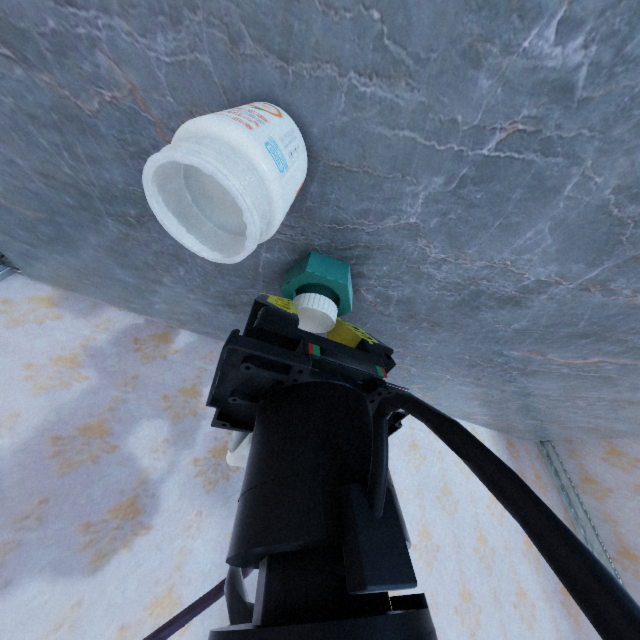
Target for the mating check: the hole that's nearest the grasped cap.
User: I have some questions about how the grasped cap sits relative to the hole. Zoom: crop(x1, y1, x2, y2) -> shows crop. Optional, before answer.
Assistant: crop(270, 260, 370, 360)
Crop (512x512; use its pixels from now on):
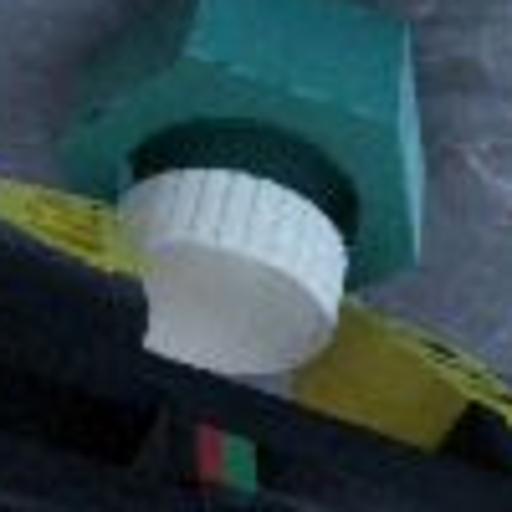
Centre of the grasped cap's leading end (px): (229, 246)
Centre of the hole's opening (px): (238, 210)
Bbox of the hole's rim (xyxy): [118, 117, 359, 286]
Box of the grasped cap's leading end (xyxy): [115, 168, 346, 310]
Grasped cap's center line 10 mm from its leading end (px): (218, 292)
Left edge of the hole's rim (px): (118, 184)
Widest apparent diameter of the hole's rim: 244 px
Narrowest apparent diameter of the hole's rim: 165 px
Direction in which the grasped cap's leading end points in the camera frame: [0.18, -0.83, 0.53]
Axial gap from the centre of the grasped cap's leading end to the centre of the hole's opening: 2.6 mm
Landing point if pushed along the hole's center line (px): (232, 235)
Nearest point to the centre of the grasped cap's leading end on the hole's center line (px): (236, 220)

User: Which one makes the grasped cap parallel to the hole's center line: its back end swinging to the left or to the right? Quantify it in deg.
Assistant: 2° right

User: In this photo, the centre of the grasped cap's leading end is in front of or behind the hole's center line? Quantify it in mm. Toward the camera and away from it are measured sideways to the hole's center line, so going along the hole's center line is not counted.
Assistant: 6.9 mm behind

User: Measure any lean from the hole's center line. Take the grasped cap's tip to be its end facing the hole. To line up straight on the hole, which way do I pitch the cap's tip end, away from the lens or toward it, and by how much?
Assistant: Away from the lens, 5°

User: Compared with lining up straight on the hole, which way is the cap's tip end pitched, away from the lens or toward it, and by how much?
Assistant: Toward the lens, 5°
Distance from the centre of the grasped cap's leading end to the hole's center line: 6.9 mm
